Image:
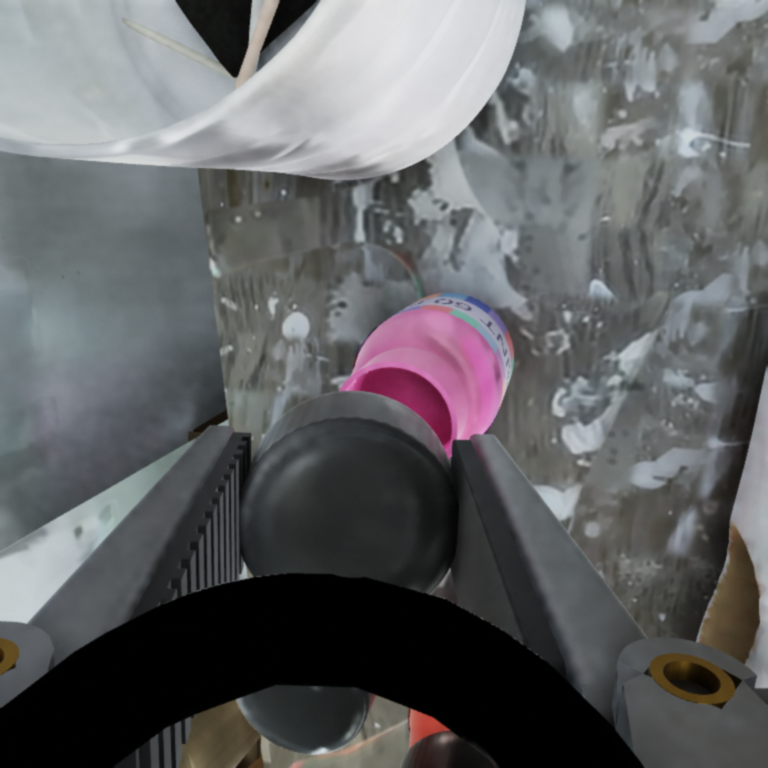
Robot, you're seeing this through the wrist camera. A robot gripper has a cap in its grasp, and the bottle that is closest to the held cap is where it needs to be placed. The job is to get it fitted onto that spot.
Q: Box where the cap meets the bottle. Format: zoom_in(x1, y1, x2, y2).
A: zoom_in(170, 290, 510, 630)
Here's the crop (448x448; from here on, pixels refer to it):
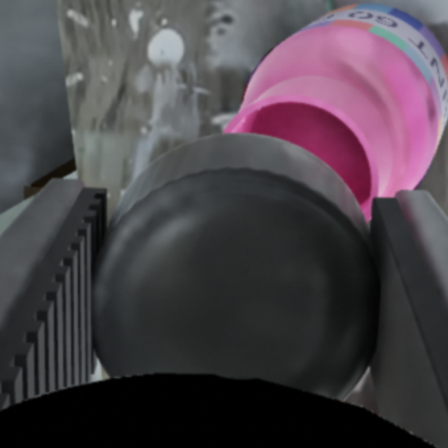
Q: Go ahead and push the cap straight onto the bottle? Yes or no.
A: No. Tilt the cap's rear end 14.9° left, pivoting on its leading end. Move the cap 2.3 mm toward the top of the picture. Then slide it straight on.
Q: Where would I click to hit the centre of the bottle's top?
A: (293, 178)
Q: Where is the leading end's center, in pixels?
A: (238, 260)
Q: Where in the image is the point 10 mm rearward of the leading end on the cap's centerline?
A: (236, 290)
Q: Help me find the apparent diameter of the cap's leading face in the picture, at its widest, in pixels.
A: 266
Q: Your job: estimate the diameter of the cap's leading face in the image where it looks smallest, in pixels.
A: 247
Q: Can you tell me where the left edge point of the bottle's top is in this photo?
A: (211, 172)
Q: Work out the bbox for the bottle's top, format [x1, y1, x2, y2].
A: [211, 93, 379, 259]
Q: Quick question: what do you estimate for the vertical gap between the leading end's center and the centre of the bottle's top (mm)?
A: 31.6
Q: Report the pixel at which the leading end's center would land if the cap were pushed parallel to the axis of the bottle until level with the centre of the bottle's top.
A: (292, 191)
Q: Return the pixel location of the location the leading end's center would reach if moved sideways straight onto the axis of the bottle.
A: (240, 244)
